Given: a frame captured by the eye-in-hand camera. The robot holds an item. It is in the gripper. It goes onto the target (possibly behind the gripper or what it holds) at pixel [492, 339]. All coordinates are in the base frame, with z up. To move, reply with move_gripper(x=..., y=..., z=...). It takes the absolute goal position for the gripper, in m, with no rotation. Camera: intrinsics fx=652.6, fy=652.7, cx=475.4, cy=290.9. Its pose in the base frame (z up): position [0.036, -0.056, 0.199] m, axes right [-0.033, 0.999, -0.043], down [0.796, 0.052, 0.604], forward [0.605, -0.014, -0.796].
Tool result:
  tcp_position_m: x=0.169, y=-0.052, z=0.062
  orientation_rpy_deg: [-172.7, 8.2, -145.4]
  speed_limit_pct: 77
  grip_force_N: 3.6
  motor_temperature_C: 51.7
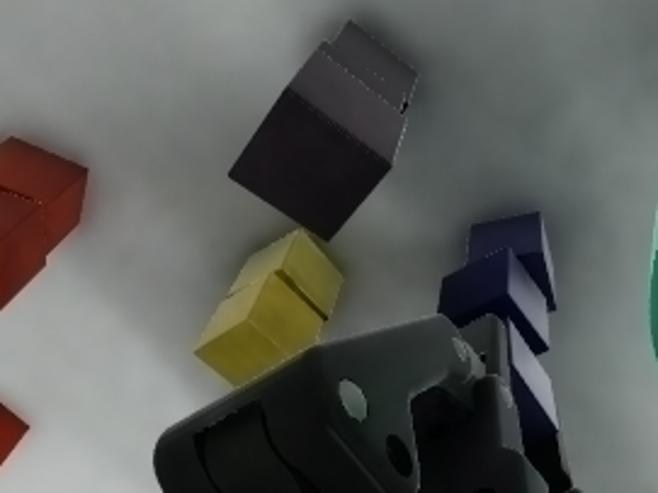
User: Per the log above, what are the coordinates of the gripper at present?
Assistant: x=0.169, y=-0.052, z=0.062
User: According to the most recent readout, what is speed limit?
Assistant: 77%
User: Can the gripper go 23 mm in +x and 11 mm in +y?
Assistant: move_gripper(x=0.192, y=-0.041, z=0.062)
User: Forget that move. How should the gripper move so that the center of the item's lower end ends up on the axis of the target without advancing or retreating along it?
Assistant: move_gripper(x=0.164, y=-0.052, z=0.062)
